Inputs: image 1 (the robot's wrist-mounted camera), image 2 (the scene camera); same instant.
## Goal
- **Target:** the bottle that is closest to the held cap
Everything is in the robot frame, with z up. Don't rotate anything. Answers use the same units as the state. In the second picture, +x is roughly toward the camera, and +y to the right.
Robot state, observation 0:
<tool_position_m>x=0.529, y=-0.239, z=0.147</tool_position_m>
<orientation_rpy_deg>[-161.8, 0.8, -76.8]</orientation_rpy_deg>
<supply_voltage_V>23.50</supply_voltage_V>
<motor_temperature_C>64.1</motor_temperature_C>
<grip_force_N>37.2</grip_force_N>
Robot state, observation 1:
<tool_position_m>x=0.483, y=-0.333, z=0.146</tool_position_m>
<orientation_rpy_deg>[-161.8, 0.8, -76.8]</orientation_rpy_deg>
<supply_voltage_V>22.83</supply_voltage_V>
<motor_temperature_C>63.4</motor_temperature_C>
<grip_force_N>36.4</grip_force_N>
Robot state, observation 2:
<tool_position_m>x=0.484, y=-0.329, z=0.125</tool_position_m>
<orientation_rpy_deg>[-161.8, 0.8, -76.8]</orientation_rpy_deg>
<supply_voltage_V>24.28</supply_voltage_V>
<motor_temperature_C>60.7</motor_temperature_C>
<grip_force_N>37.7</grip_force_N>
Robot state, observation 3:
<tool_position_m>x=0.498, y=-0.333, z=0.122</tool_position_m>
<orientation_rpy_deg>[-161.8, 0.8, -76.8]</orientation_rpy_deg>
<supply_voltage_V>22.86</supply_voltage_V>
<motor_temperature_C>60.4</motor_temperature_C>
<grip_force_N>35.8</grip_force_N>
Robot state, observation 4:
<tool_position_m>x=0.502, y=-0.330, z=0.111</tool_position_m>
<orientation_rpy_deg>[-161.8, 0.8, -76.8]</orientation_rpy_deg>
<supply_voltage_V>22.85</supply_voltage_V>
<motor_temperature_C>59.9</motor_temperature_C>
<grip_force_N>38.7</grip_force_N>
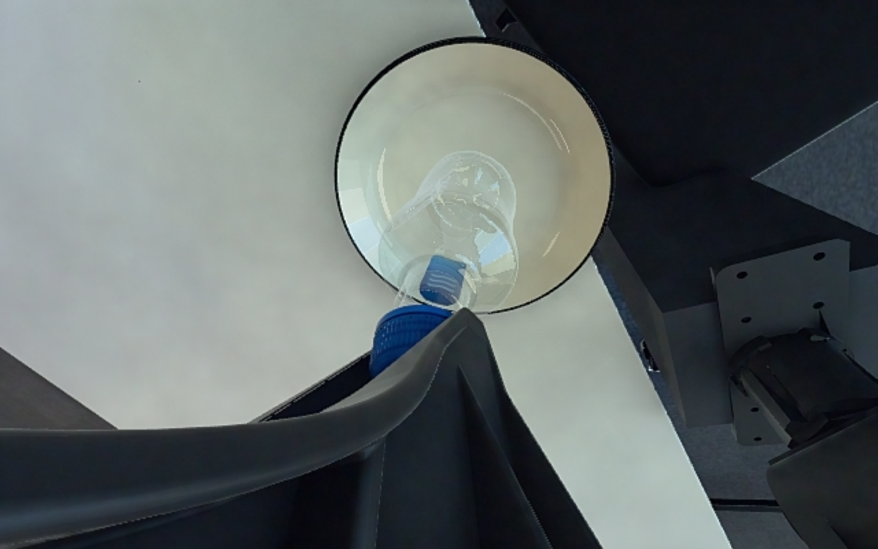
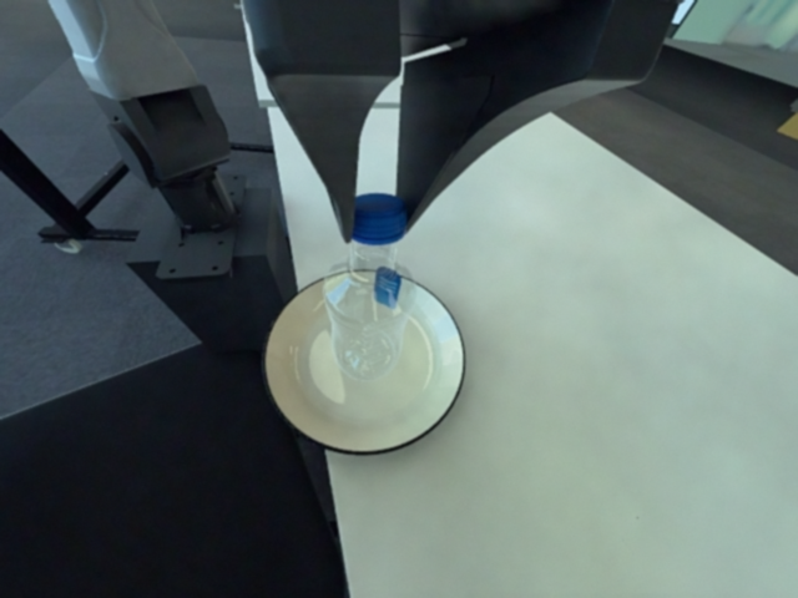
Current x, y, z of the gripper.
x=0.502, y=-0.330, z=0.111
